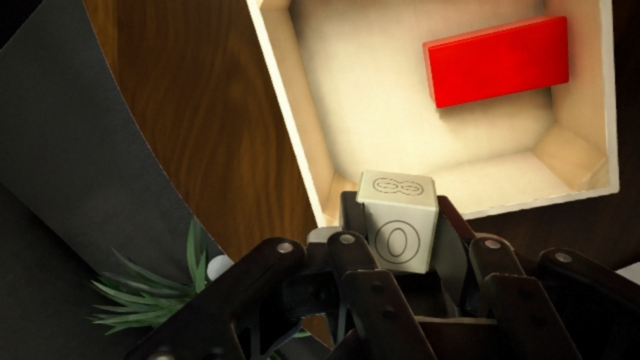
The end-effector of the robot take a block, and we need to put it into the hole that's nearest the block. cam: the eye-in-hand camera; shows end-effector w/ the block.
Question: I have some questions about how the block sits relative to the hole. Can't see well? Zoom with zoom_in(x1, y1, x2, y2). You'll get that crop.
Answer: zoom_in(270, 110, 520, 360)
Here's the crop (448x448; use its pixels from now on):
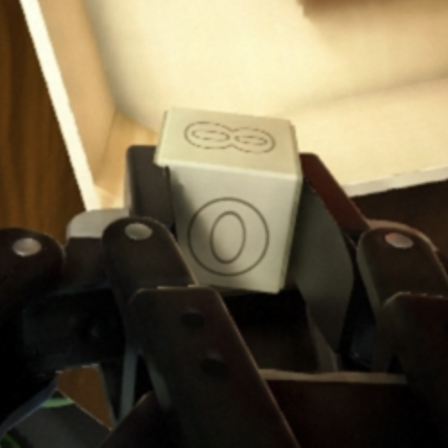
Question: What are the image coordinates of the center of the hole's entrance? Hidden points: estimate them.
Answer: [241, 332]
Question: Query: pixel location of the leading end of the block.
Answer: [214, 250]
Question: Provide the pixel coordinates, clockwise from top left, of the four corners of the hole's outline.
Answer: [173, 301], [303, 288], [323, 370], [171, 383]
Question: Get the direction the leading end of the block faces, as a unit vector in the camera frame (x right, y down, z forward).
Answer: [-0.05, 0.90, 0.43]
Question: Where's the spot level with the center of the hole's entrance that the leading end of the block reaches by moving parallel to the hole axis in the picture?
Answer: [228, 333]
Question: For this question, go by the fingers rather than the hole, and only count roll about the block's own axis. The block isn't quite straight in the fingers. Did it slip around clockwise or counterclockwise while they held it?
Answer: It slipped around clockwise, 10 degrees.
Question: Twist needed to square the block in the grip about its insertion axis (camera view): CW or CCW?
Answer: CCW
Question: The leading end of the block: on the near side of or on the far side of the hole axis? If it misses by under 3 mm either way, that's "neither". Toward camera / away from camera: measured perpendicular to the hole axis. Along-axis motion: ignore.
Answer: neither
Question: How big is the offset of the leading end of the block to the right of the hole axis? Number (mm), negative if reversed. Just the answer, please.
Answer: -3.1
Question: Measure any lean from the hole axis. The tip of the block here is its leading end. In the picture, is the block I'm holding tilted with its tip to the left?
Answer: Yes
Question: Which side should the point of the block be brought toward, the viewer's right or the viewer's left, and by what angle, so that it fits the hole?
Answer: The viewer's right, 15°
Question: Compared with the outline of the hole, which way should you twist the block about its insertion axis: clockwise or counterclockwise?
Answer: Twist it counterclockwise.
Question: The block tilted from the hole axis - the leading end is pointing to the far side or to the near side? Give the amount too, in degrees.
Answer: Far side, 4°
